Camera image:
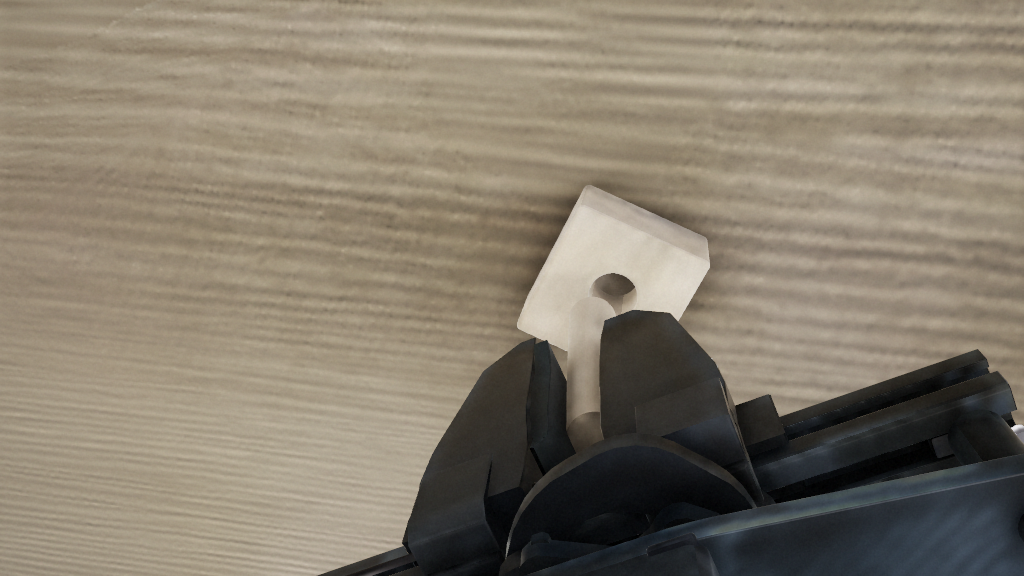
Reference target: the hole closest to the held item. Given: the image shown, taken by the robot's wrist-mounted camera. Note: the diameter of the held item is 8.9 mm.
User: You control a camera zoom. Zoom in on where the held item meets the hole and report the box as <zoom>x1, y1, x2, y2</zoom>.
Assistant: <zoom>520, 260, 680, 420</zoom>
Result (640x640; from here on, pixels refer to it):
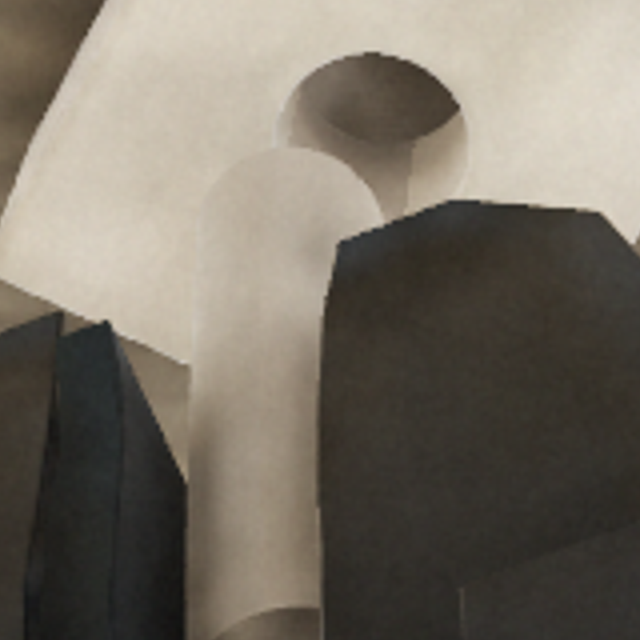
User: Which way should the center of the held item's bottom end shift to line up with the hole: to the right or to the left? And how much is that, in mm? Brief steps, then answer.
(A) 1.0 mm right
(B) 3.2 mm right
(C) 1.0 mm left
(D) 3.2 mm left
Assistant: Leading end at (289, 228), hole at (371, 148)
Gap along the axis ≈ 11.8 mm
Pushed straight in, it lands at (306, 143)
Its miss has a component of 64.7 px to the left
Scale that way ≈ 19.94 px/mm
Offset = 64.7 / 19.94 = 3.2 mm
=> B
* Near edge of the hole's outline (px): (388, 57)
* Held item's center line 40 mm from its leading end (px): (299, 630)
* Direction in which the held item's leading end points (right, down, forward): [0.07, -0.36, 0.93]
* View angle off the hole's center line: 21°
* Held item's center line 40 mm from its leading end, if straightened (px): (210, 611)
